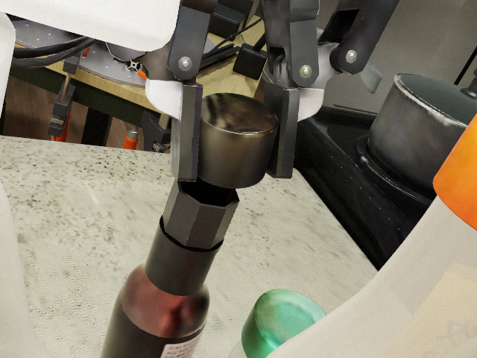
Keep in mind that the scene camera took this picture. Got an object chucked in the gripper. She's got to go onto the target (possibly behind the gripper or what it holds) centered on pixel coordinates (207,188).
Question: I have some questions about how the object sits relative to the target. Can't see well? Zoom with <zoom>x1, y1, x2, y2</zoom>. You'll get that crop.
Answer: <zoom>120, 100, 280, 260</zoom>
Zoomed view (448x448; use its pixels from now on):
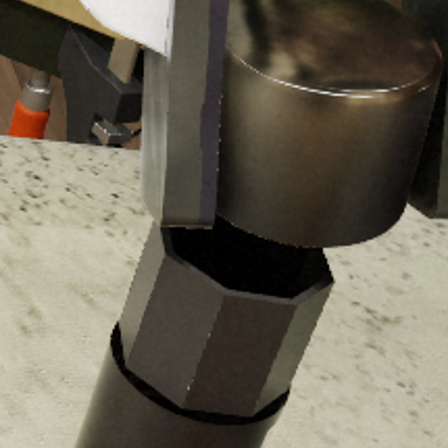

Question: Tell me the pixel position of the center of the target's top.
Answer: (245, 246)

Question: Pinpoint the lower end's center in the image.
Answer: (297, 179)

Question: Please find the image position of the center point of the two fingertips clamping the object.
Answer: (303, 211)

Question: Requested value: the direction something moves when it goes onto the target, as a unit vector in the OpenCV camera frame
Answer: [-0.34, 0.81, 0.48]

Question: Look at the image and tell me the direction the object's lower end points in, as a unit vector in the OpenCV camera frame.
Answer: [-0.19, 0.80, 0.57]

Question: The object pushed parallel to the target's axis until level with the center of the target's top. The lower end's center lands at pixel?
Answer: (274, 237)

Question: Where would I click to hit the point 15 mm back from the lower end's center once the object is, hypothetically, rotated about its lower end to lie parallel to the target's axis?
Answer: (331, 94)

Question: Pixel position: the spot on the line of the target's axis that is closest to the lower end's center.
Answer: (268, 186)

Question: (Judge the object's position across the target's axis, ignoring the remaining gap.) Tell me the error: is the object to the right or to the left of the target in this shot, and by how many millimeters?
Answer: To the right, 3.7 millimeters

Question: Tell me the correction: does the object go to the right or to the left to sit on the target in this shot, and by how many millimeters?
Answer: To the left, 3.7 millimeters

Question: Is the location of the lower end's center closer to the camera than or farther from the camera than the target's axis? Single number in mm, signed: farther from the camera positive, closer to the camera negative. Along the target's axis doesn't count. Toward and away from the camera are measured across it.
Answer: 5.6

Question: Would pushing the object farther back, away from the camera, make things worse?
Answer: Yes

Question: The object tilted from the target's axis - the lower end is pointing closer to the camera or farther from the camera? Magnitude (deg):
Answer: 6 deg farther

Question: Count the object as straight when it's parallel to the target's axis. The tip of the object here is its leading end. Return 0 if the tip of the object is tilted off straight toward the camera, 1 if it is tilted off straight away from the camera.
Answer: 1

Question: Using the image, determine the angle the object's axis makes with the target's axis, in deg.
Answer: 10
